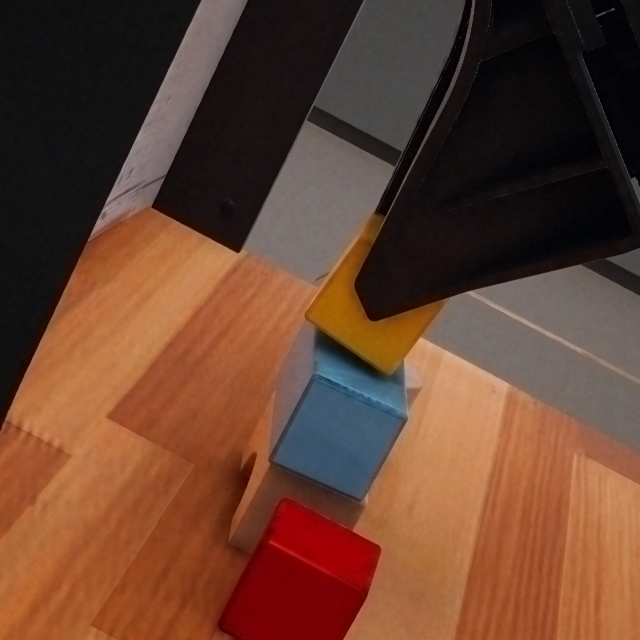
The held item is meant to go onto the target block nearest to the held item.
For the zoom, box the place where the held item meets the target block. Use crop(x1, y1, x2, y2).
crop(240, 230, 460, 450)
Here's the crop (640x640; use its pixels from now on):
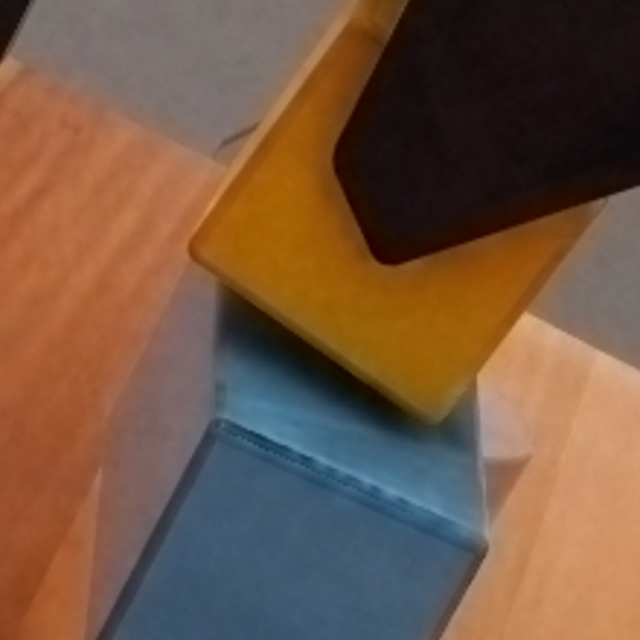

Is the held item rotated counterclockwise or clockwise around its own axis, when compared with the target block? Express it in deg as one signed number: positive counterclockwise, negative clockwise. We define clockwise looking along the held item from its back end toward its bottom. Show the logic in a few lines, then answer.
Across its bottom, its midline runs from [204, 210] to [450, 385]
Matched to the target block, that would run from [201, 218] to [452, 376]
So it's rolled about 9° clockwise
Final answer: -9

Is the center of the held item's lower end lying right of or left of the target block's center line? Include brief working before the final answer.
Bottom at [327, 298], target block at [352, 357]
Gap along the axis ≈ 4.4 mm
Pushed straight on, it lands at [307, 335]
Its miss has a component of 50.1 px left
Scale that way ≈ 10.32 px/mm
Offset = 50.1 / 10.32 = 4.9 mm
Final answer: left

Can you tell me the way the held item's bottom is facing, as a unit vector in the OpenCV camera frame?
[-0.56, 0.76, 0.33]

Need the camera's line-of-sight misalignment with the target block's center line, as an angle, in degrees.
70
